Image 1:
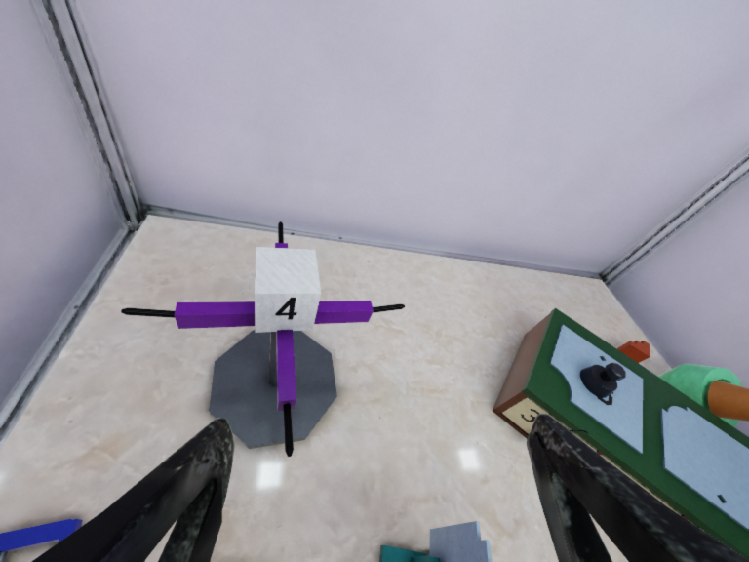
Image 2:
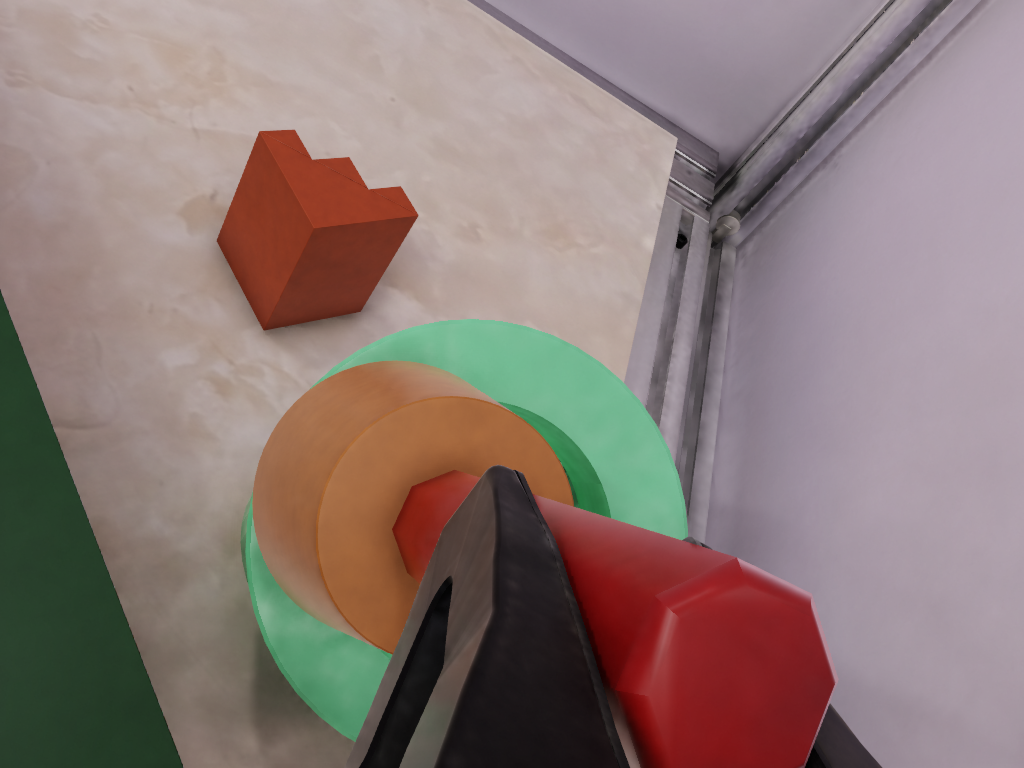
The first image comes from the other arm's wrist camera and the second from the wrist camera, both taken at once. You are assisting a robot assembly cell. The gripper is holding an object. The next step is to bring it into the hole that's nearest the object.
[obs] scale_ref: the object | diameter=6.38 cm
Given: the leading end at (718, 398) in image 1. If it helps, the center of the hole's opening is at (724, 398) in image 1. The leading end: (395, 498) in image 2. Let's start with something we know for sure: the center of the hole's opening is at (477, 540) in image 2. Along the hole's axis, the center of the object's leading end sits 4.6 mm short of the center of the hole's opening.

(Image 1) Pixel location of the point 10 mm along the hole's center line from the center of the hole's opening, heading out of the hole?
(731, 399)
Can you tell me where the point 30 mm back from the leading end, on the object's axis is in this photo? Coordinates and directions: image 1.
(742, 403)
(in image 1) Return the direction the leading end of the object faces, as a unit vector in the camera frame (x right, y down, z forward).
[-0.34, 0.09, 0.94]
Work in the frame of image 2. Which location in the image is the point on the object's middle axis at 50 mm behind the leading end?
(448, 528)
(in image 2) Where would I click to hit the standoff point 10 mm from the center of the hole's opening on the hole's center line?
(484, 544)
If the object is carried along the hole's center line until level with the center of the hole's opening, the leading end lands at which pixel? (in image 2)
(393, 498)
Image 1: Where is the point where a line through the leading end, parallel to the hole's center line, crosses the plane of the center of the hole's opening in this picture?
(714, 398)
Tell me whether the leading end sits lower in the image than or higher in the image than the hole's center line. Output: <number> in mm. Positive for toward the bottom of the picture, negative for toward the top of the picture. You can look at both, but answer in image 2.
-10.2
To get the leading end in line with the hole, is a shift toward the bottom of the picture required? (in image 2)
yes
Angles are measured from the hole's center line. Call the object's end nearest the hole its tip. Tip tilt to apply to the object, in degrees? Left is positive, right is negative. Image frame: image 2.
-7°
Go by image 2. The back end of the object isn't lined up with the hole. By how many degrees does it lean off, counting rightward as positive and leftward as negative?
+7°
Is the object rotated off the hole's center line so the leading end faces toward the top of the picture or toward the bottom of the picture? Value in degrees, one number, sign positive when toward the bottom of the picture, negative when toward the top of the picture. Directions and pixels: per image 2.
-4
